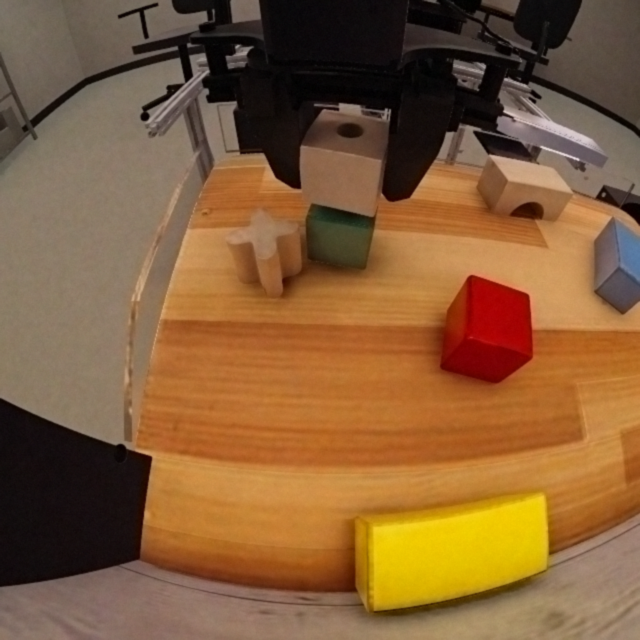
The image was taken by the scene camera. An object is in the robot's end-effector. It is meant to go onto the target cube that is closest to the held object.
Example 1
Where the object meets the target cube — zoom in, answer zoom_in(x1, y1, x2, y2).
zoom_in(270, 120, 430, 280)
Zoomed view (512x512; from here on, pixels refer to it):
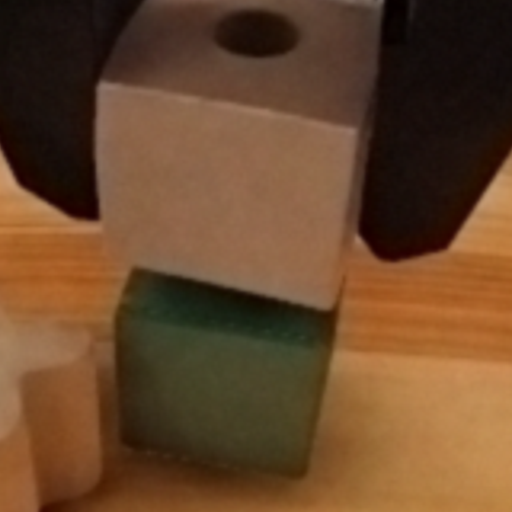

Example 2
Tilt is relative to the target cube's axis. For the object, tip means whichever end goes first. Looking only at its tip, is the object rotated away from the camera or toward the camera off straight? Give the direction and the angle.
Away from the camera, 6.1°

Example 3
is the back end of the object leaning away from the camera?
no

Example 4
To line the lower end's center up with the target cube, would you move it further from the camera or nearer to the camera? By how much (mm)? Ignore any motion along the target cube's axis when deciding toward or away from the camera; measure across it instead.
0.8 mm nearer

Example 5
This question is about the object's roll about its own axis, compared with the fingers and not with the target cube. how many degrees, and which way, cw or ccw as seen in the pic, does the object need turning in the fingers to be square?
7.4° ccw

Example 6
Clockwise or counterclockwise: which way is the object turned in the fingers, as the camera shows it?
clockwise

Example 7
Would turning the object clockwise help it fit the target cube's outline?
No.

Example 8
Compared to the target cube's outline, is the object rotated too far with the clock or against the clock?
with

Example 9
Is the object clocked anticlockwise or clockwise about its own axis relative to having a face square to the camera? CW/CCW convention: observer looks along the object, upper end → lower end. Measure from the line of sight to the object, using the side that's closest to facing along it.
Clockwise
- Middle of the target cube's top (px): (240, 258)
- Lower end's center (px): (245, 214)
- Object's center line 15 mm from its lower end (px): (249, 128)
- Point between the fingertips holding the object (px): (243, 184)
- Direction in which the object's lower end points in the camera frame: [0.03, 0.41, 0.91]
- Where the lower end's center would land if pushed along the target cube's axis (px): (242, 255)
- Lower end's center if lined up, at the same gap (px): (243, 218)
